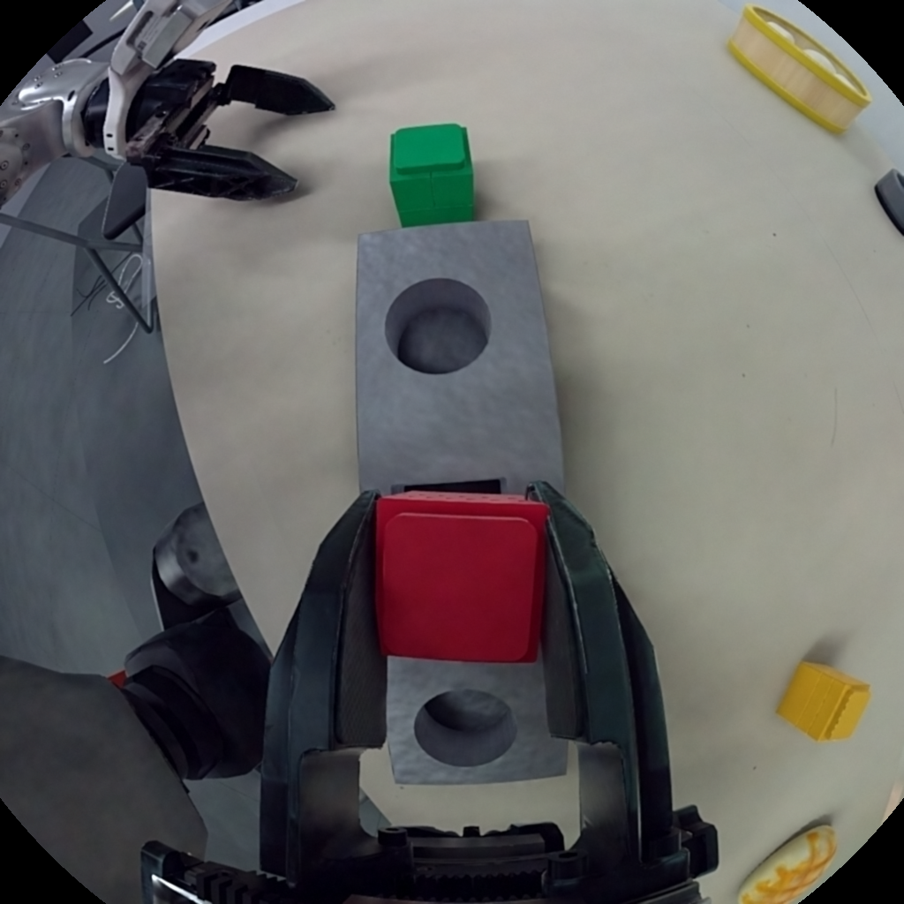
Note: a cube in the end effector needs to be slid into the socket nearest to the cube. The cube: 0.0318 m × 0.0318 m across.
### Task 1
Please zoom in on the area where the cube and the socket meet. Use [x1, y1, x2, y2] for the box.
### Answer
[310, 390, 610, 690]
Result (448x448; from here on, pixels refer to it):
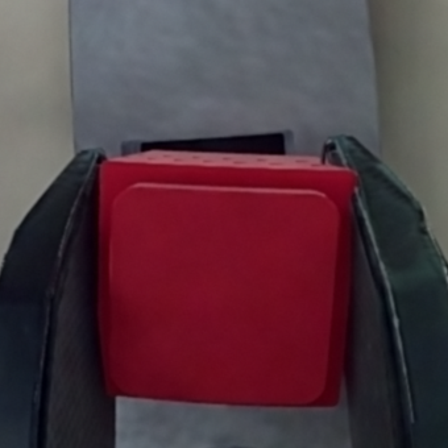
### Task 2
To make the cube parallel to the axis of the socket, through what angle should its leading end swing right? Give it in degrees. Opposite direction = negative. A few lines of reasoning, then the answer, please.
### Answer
Leading end at (230, 237)
30 mm back along its center line: (225, 277)
If it were straight, that would be at (227, 270)
The difference has a component of 2.3 px left
At about 7.28 px/mm, that's 2.3 / 7.28 = 0.3 mm
Its back end leans asin(0.3 / 30) = 1° that way, so its leading end points right
=> -1
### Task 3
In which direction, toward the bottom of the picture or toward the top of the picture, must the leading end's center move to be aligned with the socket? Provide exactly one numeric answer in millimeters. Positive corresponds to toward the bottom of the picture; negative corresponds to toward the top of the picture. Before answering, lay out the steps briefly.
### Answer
Leading end at (230, 237), socket at (211, 222)
Gap along the axis ≈ 2.5 mm
Pushed straight in, it lands at (230, 236)
Its miss has a component of 13.7 px toward the bottom of the picture
Scale that way ≈ 5.12 px/mm
Offset = 13.7 / 5.12 = 2.7 mm
=> -2.7
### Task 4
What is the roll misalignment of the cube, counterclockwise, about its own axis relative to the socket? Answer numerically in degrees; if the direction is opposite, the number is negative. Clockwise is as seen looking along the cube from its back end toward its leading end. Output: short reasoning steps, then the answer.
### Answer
Across its leading end, its midline runs from (147, 233) to (314, 240)
Matched to the socket, that would run from (147, 242) to (315, 231)
So it's rolled about 6° clockwise
=> -6
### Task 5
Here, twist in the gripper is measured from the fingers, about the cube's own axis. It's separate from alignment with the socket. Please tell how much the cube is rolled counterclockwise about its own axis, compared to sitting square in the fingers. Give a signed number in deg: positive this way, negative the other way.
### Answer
-5
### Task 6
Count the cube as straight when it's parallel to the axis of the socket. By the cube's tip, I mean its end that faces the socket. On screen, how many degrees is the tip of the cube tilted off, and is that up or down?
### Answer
2°, up
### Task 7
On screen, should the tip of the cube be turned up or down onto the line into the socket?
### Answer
down
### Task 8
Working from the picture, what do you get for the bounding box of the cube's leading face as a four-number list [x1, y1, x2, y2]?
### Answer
[145, 150, 319, 320]
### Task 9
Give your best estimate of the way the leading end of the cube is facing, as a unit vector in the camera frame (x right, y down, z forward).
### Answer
[0.06, 0.07, 1.00]
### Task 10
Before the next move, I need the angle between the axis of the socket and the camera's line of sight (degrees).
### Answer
8°
